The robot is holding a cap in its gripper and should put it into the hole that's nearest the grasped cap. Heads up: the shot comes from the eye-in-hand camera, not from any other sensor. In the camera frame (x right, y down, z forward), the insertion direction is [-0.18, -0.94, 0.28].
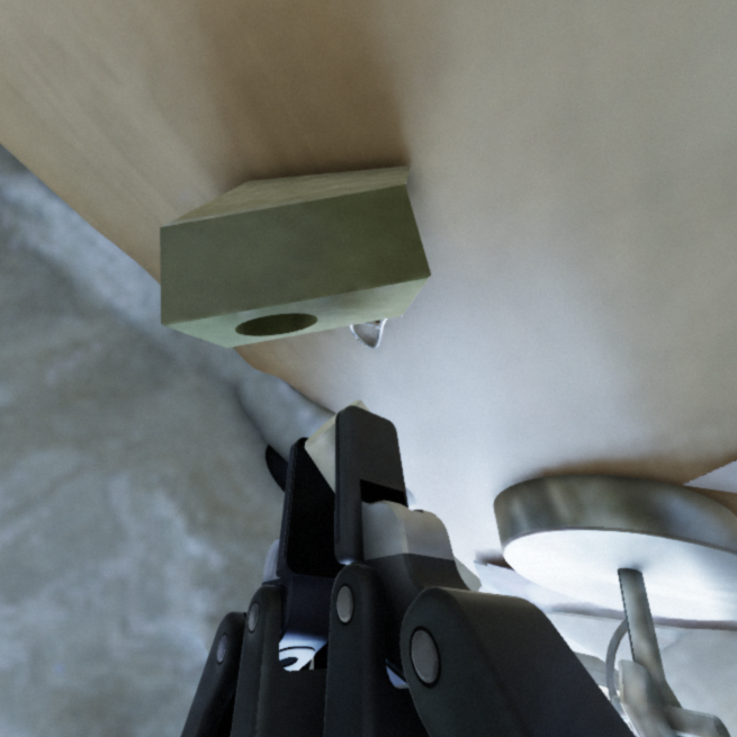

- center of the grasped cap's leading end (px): (332, 420)
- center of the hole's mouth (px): (277, 325)
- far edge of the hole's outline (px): (281, 334)
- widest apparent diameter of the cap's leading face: 74 px
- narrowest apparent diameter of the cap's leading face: 7 px
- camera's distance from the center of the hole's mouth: 11.7 cm
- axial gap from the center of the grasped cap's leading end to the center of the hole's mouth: 38.3 mm
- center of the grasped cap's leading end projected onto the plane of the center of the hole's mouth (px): (315, 320)
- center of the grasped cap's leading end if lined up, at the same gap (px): (290, 429)

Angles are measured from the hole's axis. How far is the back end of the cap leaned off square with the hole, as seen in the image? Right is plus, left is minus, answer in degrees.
27°

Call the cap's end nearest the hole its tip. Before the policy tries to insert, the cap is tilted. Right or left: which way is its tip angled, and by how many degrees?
Left, 27 degrees
